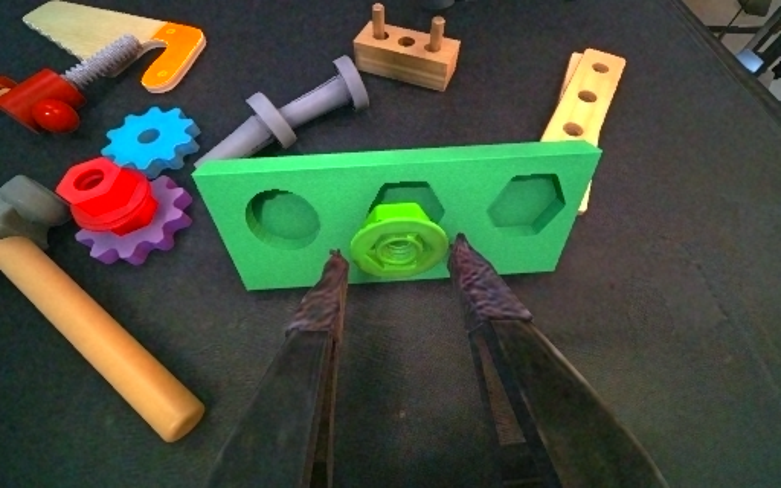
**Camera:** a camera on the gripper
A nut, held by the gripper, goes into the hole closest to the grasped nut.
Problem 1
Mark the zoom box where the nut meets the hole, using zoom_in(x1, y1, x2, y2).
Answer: zoom_in(320, 150, 480, 310)
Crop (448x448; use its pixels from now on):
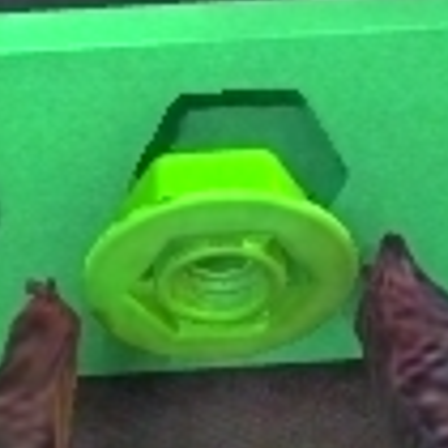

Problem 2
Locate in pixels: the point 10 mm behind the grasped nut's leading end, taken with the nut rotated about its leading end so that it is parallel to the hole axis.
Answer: (218,260)

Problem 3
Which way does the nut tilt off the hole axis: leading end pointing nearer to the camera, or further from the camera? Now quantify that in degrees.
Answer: nearer, 14.1°

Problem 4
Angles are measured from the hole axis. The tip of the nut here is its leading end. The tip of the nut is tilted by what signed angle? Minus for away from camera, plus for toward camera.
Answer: +14.1°

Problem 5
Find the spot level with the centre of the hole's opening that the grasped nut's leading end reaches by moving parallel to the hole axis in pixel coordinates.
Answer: (209,185)

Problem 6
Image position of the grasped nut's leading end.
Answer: (213,215)

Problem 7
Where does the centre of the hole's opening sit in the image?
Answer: (238,183)

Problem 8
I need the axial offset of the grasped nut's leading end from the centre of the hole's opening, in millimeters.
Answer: 7.6 mm

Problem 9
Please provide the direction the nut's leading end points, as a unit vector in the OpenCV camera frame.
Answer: [-0.07, -0.78, 0.62]

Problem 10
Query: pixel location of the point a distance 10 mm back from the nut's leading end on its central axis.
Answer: (219,273)

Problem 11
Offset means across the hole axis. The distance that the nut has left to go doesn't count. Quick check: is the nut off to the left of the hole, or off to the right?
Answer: It's off to the left.

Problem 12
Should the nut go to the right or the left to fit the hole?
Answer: It should go to the right.

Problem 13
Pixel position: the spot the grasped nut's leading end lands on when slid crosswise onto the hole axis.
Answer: (243,212)
